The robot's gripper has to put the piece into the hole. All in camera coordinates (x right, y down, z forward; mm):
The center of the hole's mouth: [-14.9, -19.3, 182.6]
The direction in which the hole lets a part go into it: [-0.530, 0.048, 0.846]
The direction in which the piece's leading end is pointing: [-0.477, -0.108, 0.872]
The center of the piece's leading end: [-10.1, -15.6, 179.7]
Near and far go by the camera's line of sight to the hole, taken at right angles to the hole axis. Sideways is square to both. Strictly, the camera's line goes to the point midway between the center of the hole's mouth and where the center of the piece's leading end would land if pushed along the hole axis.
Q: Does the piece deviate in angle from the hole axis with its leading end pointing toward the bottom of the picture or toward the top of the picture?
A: up
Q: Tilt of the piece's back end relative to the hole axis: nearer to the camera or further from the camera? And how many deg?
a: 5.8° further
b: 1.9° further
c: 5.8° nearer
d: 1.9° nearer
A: c
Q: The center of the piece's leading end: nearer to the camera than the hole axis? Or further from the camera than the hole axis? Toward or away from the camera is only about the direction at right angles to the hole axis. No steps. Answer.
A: further
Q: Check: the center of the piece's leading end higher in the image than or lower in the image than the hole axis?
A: lower
